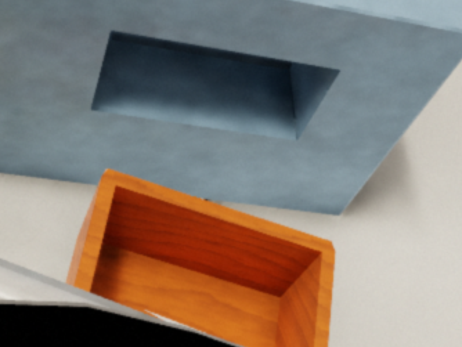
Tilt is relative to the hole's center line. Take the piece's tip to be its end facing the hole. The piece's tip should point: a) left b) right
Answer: a
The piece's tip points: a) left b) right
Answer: b
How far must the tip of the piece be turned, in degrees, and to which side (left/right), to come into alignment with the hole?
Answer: 10 degrees, left
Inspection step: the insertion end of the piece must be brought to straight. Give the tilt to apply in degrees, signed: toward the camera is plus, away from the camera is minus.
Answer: 4°
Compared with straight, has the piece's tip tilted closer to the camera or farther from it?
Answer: Farther from the camera.
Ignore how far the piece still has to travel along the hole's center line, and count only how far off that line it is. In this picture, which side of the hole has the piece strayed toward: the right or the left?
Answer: It has strayed toward the left.
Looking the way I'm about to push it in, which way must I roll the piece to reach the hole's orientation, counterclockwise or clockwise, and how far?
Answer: Counterclockwise, 3°.
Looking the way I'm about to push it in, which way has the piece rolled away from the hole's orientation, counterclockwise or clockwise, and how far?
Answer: Clockwise, 3°.
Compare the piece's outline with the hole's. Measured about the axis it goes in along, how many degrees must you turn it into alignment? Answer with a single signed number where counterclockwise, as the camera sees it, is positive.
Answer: +3 degrees
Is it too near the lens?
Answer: No
